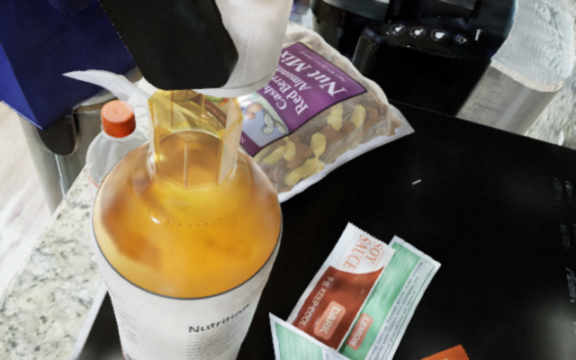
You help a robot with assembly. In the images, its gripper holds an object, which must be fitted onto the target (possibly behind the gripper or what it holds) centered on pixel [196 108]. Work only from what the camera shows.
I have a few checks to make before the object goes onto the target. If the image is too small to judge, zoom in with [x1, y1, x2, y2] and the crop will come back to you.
[70, 0, 290, 220]
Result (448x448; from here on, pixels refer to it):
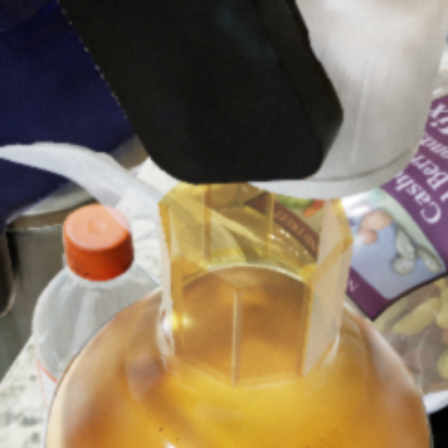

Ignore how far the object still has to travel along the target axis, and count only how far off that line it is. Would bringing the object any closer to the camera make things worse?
No

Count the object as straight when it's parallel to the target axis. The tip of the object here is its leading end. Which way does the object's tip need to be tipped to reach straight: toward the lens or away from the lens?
Toward the lens, by 3°.

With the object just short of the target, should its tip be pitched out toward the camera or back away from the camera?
Out toward the camera

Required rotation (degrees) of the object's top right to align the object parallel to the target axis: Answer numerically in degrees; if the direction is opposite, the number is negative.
-1

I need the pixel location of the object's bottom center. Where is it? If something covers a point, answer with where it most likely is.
(306, 106)

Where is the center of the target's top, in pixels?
(256, 220)

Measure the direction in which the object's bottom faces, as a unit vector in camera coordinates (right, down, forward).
[-0.20, 0.54, 0.82]

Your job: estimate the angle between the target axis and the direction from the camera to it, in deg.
43°

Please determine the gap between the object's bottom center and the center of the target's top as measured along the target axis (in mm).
14 mm

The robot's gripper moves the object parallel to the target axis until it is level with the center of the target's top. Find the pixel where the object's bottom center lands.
(298, 183)
